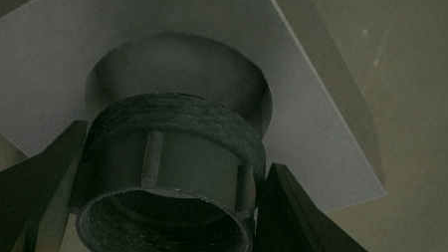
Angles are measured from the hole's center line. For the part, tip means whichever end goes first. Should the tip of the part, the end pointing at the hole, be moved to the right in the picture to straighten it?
No

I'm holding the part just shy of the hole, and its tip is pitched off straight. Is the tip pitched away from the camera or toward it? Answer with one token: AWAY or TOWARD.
TOWARD

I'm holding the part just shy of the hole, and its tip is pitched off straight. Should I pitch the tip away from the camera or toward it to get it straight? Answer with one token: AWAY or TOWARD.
AWAY

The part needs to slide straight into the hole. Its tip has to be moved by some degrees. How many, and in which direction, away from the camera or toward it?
3.4 degrees, away from the camera.

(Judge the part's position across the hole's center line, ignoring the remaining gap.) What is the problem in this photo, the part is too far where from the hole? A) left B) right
B

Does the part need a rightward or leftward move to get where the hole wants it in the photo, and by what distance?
Leftward, 0.7 mm

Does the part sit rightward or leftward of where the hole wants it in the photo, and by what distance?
Rightward, 0.7 mm

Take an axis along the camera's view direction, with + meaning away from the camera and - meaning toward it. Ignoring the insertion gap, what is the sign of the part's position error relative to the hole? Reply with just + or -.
+
